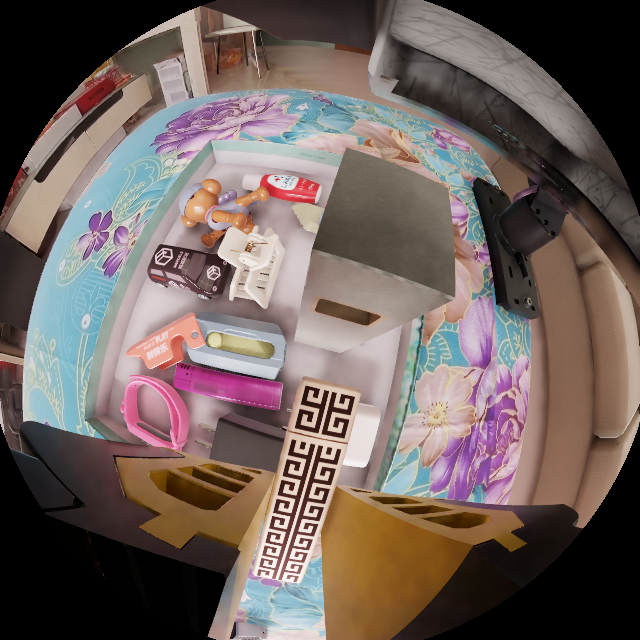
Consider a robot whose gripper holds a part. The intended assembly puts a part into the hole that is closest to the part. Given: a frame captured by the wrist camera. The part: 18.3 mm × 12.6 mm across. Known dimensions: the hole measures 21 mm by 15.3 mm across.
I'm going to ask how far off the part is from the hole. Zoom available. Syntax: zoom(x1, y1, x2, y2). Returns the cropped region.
zoom(200, 260, 570, 630)
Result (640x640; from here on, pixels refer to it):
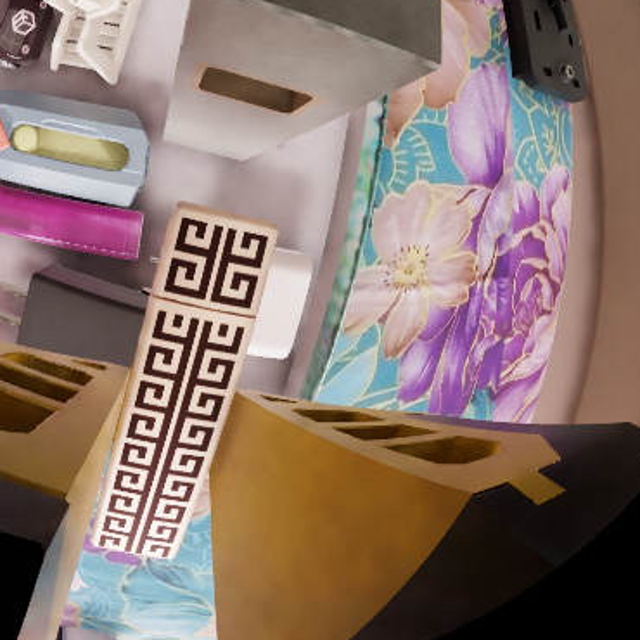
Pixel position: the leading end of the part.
(225, 211)
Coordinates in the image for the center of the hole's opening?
(252, 92)
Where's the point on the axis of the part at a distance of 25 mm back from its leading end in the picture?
(192, 341)
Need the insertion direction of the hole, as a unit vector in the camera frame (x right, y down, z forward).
[0.24, -0.94, 0.26]
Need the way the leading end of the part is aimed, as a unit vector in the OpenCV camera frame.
[0.24, -0.94, 0.25]
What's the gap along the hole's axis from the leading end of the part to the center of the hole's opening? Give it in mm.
23.8 mm
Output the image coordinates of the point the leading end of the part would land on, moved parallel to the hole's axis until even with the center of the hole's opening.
(254, 86)
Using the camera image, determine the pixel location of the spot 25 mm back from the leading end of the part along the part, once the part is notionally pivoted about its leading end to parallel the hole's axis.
(192, 342)
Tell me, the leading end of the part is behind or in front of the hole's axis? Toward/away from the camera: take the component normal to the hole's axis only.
In front
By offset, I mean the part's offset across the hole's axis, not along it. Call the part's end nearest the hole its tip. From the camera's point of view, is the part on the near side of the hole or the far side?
The near side.
